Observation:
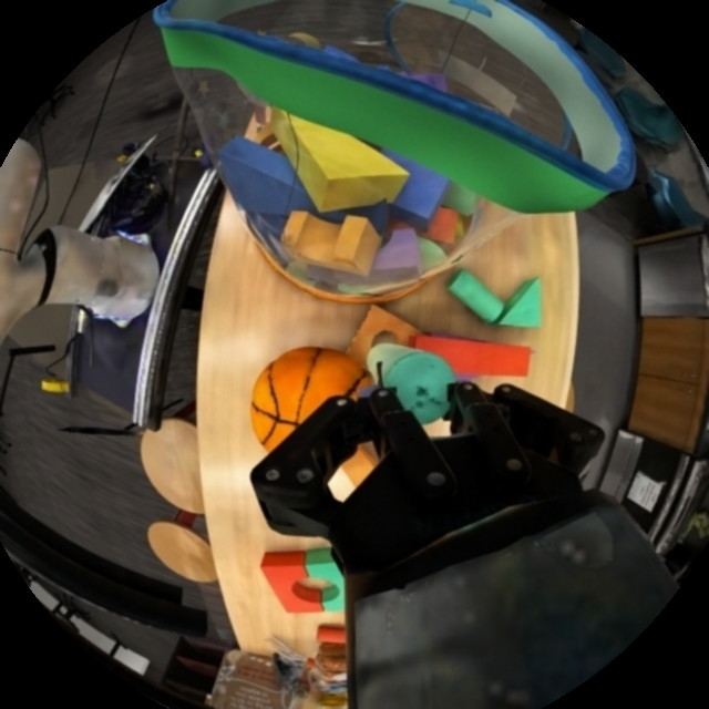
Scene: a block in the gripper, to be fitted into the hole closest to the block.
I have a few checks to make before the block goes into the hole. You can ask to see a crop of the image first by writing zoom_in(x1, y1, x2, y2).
zoom_in(320, 300, 440, 420)
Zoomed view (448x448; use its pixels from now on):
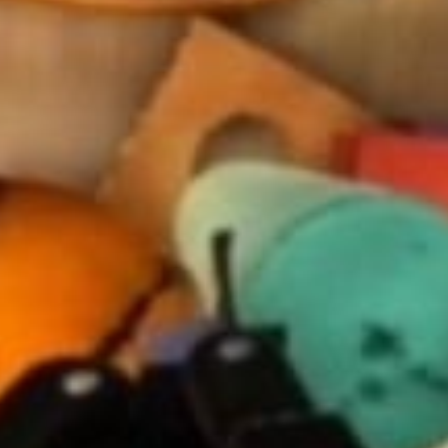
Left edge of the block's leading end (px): (174, 227)
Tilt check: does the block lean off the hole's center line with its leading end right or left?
Right
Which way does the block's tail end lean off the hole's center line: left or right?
Left
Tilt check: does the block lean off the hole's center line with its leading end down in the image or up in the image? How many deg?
Down, 1.0 degrees
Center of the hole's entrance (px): (249, 172)
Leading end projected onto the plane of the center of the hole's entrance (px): (218, 211)
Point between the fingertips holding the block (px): (325, 277)
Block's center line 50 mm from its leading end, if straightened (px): (275, 249)
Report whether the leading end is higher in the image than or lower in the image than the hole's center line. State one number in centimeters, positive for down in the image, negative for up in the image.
1.3
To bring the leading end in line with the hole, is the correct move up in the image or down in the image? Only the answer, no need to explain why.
Up
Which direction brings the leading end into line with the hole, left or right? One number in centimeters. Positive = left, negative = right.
-1.0
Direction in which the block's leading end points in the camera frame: [-0.01, -0.06, 1.00]
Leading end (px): (241, 227)
